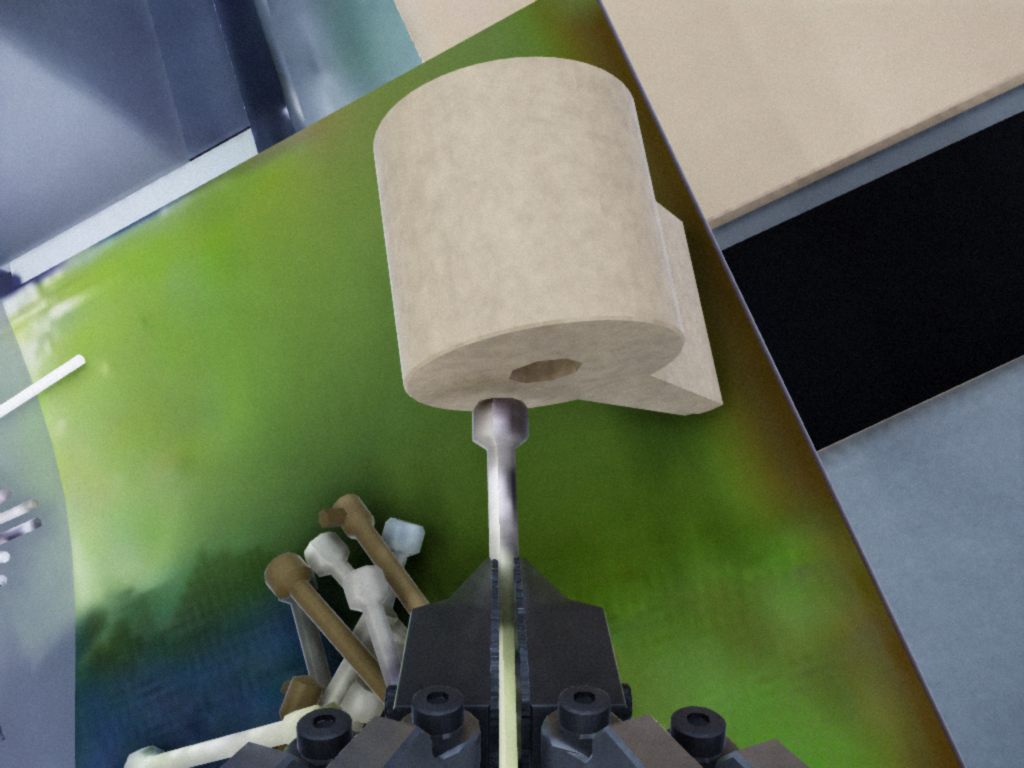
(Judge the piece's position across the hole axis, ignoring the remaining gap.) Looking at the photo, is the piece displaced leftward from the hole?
Yes
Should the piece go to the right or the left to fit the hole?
It should go to the right.
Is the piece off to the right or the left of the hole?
It's off to the left.
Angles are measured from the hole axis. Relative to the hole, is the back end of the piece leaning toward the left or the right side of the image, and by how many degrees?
Toward the left side, 6.9 degrees
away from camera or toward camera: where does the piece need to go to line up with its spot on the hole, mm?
away from camera, 2.5 mm
